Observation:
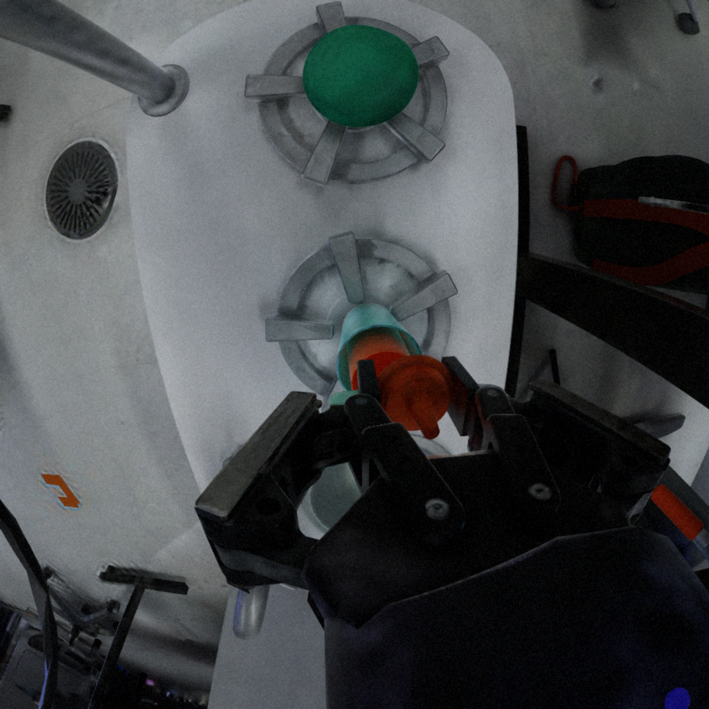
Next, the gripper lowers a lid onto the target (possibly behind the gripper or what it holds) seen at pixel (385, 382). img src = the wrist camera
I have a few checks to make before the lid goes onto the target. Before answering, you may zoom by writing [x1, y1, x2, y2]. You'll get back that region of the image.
[280, 280, 470, 470]
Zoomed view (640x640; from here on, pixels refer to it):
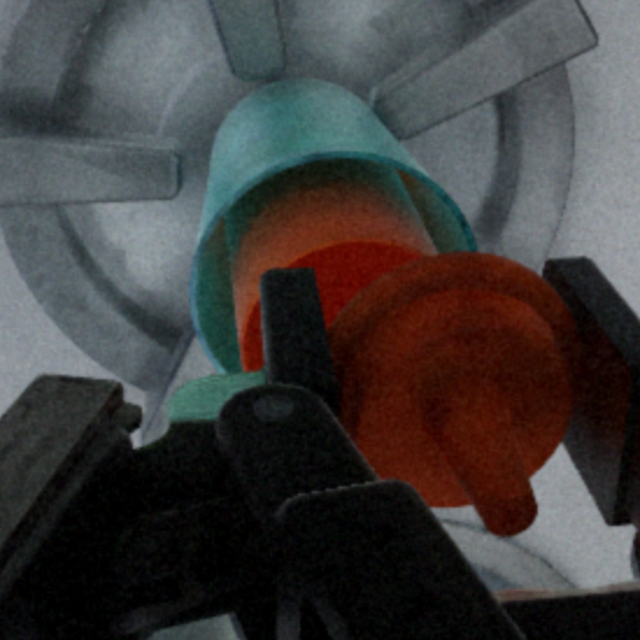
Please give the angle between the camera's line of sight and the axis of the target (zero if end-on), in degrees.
28
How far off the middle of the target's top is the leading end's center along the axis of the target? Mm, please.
27.3 mm
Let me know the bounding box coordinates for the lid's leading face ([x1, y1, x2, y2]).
[311, 251, 575, 483]
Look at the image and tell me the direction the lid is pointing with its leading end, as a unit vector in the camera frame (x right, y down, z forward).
[-0.11, -0.44, 0.89]
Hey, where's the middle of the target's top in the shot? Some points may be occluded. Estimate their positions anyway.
[355, 344]
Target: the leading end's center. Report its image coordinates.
[446, 373]
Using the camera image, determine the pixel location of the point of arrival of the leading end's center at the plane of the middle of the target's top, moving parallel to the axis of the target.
[411, 287]
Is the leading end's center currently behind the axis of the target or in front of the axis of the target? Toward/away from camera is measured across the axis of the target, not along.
in front
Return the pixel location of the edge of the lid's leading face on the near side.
[411, 259]
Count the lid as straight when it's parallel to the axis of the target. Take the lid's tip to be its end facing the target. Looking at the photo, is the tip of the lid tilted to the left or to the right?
To the left.
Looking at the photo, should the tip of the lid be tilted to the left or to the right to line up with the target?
To the right.
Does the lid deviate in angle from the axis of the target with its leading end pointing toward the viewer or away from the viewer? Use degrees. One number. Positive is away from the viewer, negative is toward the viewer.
-5
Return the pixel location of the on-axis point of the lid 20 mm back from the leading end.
[488, 464]
